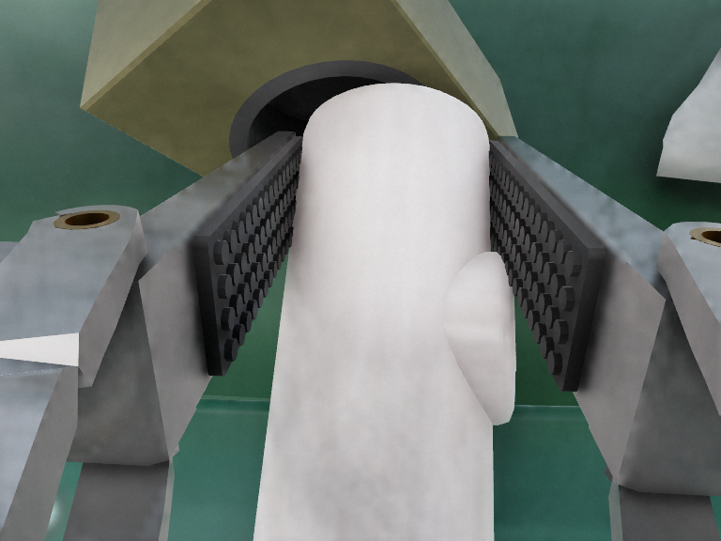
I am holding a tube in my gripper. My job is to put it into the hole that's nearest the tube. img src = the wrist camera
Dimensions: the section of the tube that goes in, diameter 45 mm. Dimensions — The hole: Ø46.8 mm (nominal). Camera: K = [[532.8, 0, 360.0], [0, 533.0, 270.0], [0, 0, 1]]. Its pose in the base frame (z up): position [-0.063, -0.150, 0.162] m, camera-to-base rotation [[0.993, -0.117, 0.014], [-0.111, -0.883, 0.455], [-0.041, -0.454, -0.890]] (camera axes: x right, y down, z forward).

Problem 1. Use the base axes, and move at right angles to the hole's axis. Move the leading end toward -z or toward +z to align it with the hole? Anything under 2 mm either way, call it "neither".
-z
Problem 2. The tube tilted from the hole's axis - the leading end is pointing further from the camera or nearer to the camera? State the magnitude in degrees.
7° nearer
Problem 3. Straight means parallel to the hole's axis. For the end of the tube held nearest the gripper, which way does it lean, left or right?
left
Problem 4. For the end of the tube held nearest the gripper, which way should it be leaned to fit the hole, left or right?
right
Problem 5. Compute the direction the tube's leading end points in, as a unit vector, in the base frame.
[0.19, 0.97, 0.13]
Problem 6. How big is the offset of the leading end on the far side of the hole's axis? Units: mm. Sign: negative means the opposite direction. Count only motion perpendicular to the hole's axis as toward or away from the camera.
-5.2
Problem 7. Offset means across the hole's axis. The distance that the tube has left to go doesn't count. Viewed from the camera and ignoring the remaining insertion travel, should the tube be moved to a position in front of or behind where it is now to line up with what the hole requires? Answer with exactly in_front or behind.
behind
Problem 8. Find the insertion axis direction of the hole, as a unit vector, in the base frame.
[0.00, 1.00, 0.00]
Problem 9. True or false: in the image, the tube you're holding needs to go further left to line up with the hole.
True
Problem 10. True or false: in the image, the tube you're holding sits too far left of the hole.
False
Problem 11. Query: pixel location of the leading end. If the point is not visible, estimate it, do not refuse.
(395, 137)
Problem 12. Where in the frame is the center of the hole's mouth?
(338, 146)
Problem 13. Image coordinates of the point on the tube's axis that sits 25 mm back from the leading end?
(390, 229)
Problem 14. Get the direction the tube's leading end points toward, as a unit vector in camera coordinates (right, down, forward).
[0.07, -0.94, 0.33]
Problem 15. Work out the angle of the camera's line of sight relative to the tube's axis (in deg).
56
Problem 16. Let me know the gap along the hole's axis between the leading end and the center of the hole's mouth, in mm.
4.4
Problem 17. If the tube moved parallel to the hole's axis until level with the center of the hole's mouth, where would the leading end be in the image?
(393, 123)
